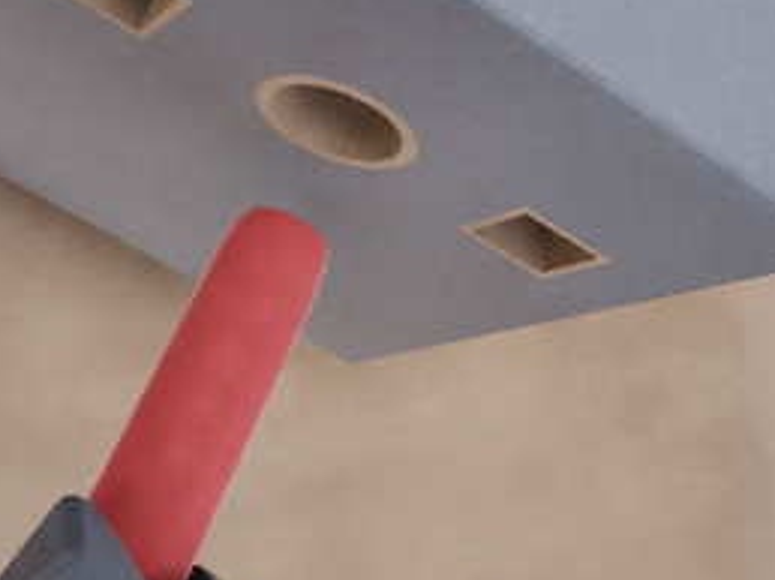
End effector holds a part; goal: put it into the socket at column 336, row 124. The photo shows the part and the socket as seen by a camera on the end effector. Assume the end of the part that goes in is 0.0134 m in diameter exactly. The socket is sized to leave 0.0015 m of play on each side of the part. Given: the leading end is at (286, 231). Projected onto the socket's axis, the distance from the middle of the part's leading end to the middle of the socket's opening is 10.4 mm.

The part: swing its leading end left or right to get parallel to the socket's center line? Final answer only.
Left

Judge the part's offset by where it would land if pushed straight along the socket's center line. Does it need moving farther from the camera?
No.

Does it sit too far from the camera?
Yes.
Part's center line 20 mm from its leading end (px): (216, 374)
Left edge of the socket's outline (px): (270, 97)
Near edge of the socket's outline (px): (348, 94)
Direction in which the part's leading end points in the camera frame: [0.39, -0.82, 0.42]
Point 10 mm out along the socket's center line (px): (306, 198)
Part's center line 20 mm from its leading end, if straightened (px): (226, 381)
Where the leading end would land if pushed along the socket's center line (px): (315, 158)
